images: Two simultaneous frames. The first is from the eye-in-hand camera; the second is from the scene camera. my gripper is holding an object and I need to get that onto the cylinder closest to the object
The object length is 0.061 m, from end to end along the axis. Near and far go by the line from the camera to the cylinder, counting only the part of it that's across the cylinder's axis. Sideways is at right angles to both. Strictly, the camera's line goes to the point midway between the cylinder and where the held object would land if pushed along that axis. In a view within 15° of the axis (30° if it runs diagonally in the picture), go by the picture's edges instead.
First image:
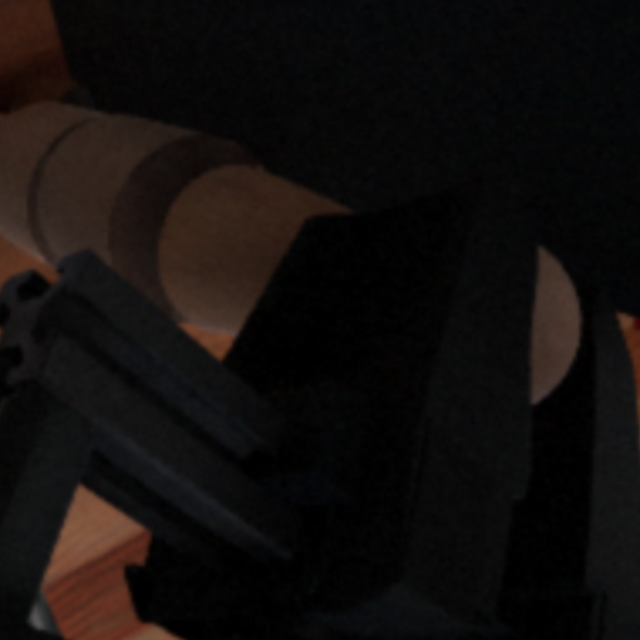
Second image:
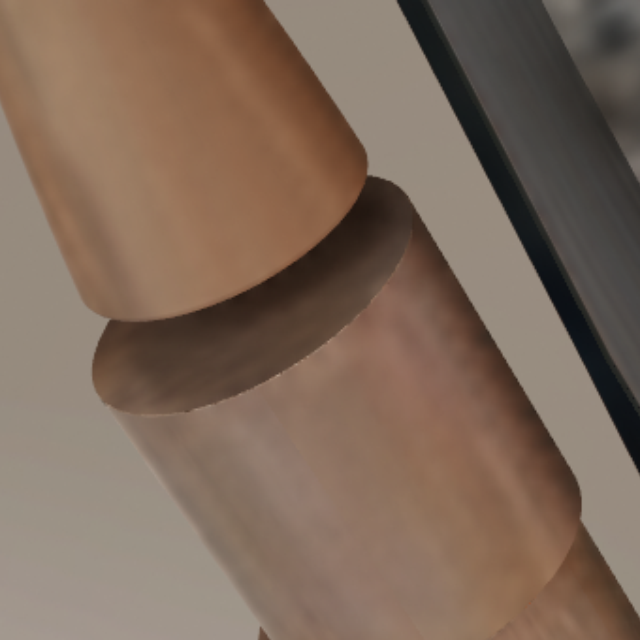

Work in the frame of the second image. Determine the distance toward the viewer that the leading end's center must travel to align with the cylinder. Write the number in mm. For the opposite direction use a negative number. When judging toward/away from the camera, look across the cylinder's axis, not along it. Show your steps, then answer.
The second image: leading end at (224, 226), cylinder at (250, 290)
The first image: leading end at (230, 248), cylinder at (195, 230)
Let g be the gap along the axis, d the offset away from the second image's camera, and s the offset to the right in the second image
s ≈ 1.1 mm
In the second image it looks 5.1 mm out along the axis: 0.9 g + 0.44 d = 5.1
In the first image it looks 5.5 mm out along the axis: 0.5 g - 0.7 d + 0.51 s = 5.5
Solving: g = 6.8 mm, d = -2.2 mm
Answer: -2.2
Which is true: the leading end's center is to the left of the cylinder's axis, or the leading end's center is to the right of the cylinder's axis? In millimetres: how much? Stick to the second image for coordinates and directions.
Right, 1.1 mm
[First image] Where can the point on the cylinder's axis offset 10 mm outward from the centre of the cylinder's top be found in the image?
(229, 244)
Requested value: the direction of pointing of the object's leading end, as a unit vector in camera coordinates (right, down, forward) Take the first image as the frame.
[-0.61, -0.14, 0.78]
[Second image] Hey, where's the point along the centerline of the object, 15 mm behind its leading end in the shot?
(133, 59)
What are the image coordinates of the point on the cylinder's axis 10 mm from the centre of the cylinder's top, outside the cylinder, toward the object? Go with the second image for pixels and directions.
(184, 190)
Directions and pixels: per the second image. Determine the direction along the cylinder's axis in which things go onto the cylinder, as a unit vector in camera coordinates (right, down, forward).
[0.44, 0.70, 0.56]
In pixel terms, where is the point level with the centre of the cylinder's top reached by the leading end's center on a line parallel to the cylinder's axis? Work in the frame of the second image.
(268, 294)
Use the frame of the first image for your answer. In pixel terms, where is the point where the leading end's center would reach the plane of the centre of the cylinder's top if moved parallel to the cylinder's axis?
(207, 239)
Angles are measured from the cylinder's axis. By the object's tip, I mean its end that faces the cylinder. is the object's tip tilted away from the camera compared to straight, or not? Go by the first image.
no
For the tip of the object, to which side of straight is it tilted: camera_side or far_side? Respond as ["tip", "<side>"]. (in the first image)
["tip", "camera_side"]
